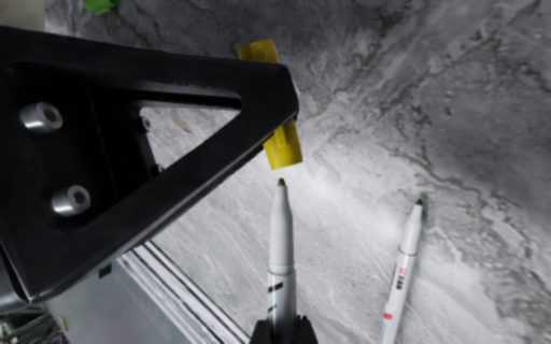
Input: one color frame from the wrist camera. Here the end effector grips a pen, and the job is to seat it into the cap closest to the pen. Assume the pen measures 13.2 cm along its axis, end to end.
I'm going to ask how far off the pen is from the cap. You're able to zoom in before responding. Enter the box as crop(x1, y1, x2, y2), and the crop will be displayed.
crop(220, 140, 350, 270)
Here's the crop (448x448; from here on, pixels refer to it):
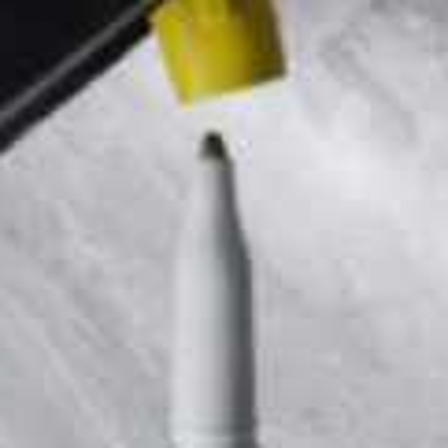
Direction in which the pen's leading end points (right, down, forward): [0.00, -1.00, 0.03]

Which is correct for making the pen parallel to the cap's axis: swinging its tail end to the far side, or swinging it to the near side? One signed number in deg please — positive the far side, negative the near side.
+4.8
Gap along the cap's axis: 0.4 cm
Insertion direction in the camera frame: [-0.26, -0.96, -0.04]
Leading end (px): (212, 130)
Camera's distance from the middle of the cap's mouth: 8.3 cm
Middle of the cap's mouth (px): (233, 90)

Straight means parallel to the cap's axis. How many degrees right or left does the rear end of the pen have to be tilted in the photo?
14.7° right.

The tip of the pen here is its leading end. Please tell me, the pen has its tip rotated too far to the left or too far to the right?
Too far to the right.
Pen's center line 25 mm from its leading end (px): (214, 375)
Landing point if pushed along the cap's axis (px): (203, 96)
